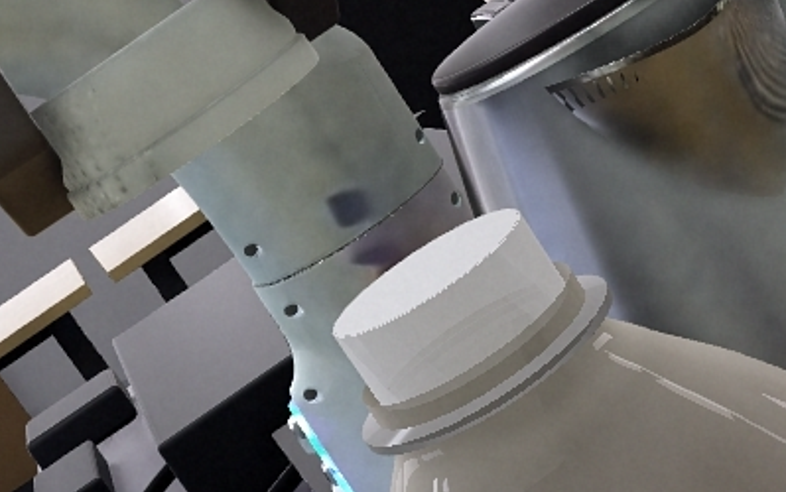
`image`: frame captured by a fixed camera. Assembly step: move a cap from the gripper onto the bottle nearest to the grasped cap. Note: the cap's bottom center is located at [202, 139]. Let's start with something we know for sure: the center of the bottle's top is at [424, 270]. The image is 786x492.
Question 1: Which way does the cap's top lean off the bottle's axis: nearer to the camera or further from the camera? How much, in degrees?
nearer, 1°
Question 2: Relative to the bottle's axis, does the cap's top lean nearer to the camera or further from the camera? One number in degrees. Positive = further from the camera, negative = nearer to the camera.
-1
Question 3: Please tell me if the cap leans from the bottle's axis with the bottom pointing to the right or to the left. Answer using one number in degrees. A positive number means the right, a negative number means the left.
+1
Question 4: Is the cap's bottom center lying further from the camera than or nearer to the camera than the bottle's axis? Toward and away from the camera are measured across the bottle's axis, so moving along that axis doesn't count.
further
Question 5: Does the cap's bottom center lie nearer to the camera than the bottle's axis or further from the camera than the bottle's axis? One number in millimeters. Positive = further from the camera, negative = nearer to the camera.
+3
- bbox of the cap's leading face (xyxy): [84, 58, 319, 222]
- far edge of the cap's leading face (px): [200, 128]
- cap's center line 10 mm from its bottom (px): [142, 54]
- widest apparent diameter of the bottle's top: 220 px
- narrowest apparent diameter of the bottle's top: 45 px
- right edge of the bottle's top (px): [517, 208]
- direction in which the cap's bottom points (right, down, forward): [0.55, 0.80, 0.22]
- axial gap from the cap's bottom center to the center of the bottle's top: 23 mm
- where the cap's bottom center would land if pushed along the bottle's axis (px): [330, 326]
